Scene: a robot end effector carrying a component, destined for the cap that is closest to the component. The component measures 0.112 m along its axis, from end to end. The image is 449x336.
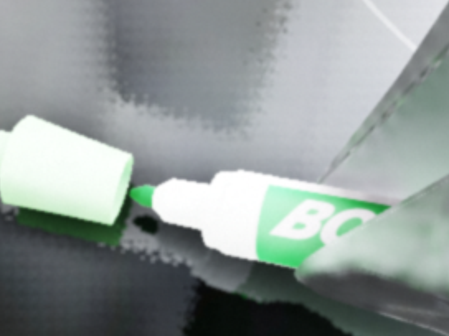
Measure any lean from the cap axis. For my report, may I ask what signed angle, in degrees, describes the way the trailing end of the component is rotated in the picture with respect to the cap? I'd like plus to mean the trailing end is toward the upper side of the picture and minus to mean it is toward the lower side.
+5°
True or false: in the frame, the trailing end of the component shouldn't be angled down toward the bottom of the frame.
False
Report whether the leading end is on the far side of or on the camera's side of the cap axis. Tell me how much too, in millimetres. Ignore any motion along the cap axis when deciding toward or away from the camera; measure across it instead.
Hard to tell from this view: somewhere between 9.0 mm to the camera's side and 2.0 mm to the far side. I'd look again from closer, or from another side.
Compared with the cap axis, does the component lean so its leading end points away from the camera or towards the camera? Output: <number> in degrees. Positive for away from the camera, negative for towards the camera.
17
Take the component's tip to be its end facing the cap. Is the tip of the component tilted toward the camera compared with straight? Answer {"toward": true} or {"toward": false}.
{"toward": false}
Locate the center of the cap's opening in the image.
(121, 189)
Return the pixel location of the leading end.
(131, 192)
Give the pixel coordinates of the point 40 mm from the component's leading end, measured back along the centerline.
(314, 227)
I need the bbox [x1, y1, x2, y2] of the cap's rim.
[111, 158, 131, 221]
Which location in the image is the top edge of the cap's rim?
(131, 157)
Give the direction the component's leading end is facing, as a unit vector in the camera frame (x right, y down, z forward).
[-0.95, -0.19, 0.24]
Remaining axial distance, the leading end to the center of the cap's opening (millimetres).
2.1 mm
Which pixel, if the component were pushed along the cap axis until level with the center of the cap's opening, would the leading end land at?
(121, 190)
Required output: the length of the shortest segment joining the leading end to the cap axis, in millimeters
0.4 mm
